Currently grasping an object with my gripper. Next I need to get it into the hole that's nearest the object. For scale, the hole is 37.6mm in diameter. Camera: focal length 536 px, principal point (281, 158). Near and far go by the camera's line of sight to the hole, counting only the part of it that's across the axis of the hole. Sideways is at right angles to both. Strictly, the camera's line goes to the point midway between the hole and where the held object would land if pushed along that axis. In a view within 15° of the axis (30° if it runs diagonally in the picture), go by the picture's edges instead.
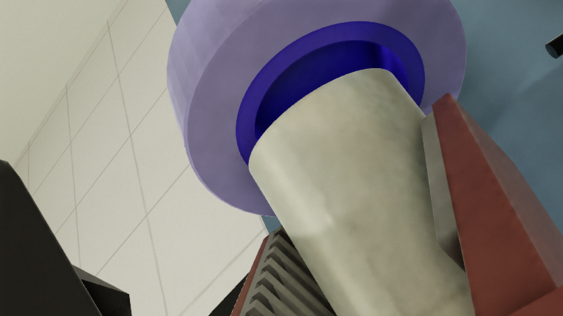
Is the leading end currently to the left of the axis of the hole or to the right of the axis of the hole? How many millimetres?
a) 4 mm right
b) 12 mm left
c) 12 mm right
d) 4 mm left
d

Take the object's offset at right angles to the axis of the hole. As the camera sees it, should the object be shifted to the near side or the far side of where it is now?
the far side

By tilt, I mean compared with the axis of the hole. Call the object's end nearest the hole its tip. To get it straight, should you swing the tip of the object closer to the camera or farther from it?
farther

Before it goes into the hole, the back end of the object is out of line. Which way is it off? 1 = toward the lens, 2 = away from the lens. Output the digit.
2

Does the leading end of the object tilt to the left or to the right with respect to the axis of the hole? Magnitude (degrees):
2° left

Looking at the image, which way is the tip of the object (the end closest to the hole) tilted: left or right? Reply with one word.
left
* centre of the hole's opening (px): (333, 114)
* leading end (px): (322, 126)
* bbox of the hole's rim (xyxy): [255, 40, 408, 175]
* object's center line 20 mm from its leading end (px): (375, 203)
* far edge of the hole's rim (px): (361, 158)
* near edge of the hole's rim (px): (299, 58)
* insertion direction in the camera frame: [-0.32, -0.65, 0.69]
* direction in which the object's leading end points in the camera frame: [-0.50, -0.79, 0.36]
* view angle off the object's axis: 69°
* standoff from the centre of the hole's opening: 7 mm
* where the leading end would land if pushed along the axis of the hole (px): (310, 107)
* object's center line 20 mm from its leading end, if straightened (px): (362, 191)
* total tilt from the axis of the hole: 23°
